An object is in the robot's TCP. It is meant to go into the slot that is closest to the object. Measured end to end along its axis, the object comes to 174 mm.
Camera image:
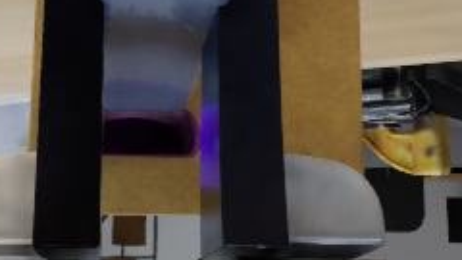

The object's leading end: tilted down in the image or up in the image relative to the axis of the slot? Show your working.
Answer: Leading end at (138, 105)
50 mm back along its center line: (153, 30)
If it were straight, that would be at (147, 62)
The difference has a component of 32.5 px up in the image
At about 6.8 px/mm, that's 32.5 / 6.8 = 4.8 mm
Its rear end leans asin(4.8 / 50) = 6° that way, so its leading end points down in the image
So: Down
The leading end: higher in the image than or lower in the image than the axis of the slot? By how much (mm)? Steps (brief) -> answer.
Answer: Leading end at (138, 105), slot at (136, 127)
Gap along the axis ≈ 1.6 mm
Pushed straight in, it lands at (138, 106)
Its miss has a component of 20.4 px up in the image
Scale that way ≈ 4.94 px/mm
Offset = 20.4 / 4.94 = 4.1 mm
So: 4.1 mm higher
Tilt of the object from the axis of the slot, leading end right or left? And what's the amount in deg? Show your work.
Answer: Leading end at (138, 105)
50 mm back along its center line: (153, 30)
If it were straight, that would be at (147, 62)
The difference has a component of 5.3 px right
At about 6.93 px/mm, that's 5.3 / 6.93 = 0.8 mm
Its rear end leans asin(0.8 / 50) = 1° that way, so its leading end points left
So: 1° left
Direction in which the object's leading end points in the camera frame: [-0.10, 0.31, 0.95]
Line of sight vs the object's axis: 13°
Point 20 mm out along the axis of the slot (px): (138, 116)
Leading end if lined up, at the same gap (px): (136, 126)
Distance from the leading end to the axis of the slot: 4.1 mm
